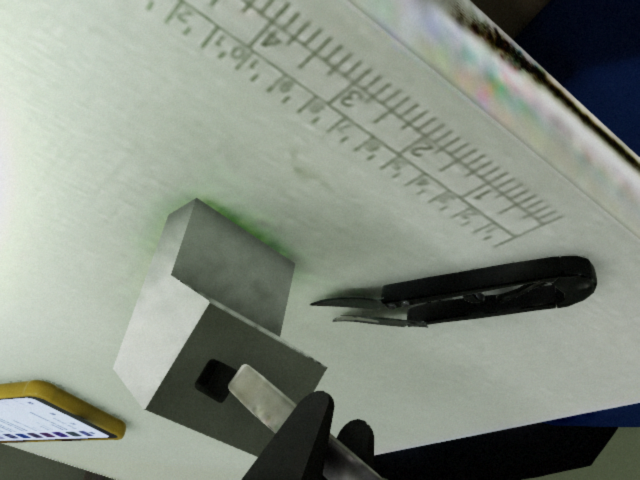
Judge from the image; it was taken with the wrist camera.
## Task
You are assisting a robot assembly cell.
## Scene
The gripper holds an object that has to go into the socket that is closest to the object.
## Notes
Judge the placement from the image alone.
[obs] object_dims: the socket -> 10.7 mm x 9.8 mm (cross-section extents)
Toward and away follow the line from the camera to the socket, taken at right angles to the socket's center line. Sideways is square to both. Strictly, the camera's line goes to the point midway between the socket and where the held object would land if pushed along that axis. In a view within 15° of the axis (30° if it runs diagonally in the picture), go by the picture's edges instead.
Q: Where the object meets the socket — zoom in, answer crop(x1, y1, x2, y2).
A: crop(140, 270, 330, 460)
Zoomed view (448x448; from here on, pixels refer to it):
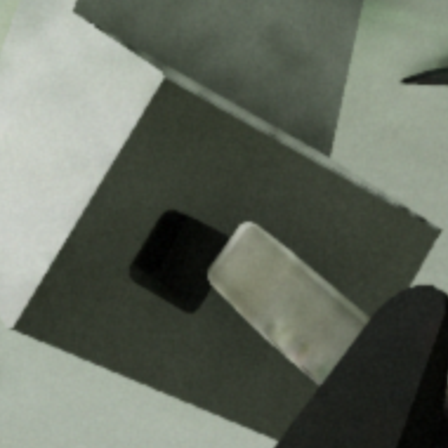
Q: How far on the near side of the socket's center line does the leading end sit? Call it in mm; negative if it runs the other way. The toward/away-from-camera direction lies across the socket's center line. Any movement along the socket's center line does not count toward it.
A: +5.1
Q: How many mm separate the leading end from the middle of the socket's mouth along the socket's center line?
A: 14.8 mm
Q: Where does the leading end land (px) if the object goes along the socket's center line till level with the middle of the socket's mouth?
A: x=177, y=205
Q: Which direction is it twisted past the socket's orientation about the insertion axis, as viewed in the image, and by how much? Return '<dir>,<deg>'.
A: clockwise,7
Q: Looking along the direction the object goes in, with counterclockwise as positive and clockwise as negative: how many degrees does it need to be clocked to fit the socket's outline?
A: 7°
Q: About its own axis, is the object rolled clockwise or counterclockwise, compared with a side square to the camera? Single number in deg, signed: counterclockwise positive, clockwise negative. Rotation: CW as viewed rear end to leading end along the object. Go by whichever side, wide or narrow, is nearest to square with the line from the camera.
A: +5
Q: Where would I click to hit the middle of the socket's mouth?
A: x=181, y=261
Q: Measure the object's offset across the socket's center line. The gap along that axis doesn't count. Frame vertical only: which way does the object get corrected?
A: Toward the bottom
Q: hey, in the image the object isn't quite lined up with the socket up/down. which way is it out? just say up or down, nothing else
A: up
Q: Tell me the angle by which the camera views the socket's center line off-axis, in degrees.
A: 32
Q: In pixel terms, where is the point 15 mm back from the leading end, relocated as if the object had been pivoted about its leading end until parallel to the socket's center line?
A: x=297, y=307
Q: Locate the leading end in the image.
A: x=232, y=252
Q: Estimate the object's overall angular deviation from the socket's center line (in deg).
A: 1
